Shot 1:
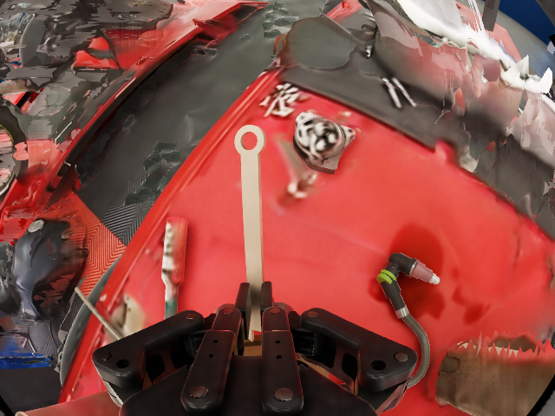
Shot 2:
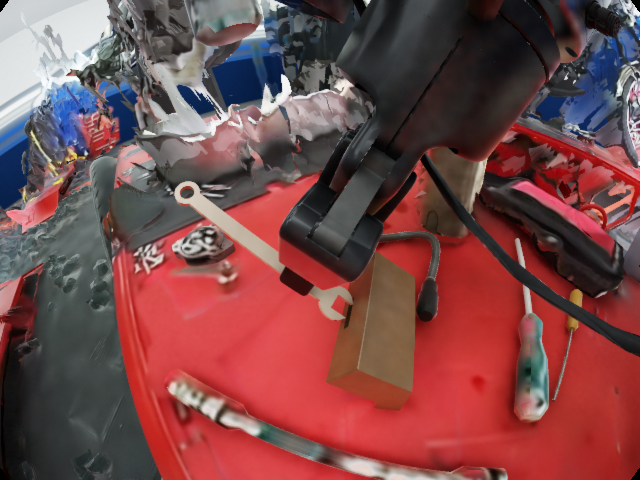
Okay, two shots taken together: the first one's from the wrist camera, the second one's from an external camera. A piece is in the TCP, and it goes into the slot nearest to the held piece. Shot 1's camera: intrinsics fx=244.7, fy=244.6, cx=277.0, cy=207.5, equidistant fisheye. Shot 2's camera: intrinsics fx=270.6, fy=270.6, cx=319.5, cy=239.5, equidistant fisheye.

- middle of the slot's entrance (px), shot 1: [259, 342]
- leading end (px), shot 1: [260, 342]
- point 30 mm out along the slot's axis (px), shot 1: [251, 312]
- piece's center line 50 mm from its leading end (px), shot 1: [256, 286]
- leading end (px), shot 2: [348, 311]
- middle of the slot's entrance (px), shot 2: [349, 312]
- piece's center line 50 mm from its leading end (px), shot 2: [288, 270]
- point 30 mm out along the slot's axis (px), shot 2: [312, 292]
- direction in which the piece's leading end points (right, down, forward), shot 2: [0.81, 0.58, 0.03]
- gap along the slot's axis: 1.1 mm
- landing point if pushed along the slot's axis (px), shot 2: [349, 312]
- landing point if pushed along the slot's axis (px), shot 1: [260, 343]
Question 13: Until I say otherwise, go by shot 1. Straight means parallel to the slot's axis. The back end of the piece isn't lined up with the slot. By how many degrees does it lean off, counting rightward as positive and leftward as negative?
+8°
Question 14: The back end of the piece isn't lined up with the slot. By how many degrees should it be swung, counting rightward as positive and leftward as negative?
-8°
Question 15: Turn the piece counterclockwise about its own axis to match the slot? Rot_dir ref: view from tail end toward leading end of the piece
yes
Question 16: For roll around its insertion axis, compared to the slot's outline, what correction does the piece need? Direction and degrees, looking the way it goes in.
Counterclockwise 21°
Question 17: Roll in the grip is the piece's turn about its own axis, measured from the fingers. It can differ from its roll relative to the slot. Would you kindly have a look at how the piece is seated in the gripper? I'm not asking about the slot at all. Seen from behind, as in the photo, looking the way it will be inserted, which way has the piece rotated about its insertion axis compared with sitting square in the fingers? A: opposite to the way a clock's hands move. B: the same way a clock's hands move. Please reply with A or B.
B
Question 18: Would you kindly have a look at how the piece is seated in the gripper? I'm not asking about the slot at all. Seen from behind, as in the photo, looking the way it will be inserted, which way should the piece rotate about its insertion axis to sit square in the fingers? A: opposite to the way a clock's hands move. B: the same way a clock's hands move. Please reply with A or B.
A
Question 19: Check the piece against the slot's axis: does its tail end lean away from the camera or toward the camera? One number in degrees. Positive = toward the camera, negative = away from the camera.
0
